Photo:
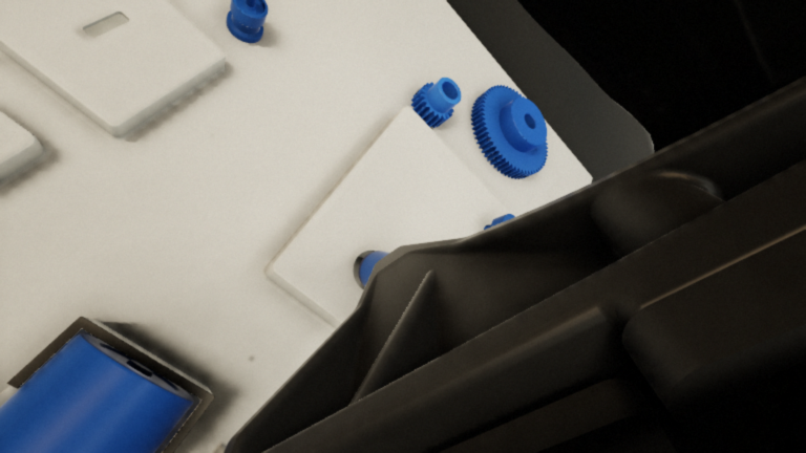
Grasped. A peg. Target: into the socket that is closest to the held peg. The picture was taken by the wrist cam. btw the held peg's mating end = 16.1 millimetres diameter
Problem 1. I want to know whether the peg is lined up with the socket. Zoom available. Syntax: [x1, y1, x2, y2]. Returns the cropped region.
[310, 210, 420, 320]
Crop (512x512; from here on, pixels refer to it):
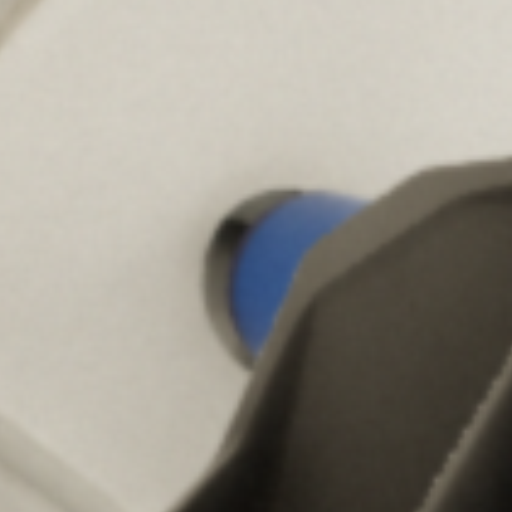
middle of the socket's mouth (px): [293, 285]
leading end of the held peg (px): [313, 284]
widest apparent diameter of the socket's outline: 196 px
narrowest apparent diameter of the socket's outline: 171 px
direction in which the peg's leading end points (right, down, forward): [-0.47, -0.02, 0.88]
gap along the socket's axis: 0.0032 m
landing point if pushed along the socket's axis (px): [295, 290]
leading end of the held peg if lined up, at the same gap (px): [311, 279]
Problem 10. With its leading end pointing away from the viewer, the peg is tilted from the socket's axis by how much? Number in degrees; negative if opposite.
8.6
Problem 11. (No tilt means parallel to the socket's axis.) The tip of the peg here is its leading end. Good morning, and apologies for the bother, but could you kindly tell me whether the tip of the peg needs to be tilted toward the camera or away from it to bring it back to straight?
Toward
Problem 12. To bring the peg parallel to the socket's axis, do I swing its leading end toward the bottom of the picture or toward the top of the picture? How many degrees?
down, 14.4°
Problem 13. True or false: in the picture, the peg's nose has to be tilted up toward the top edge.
False
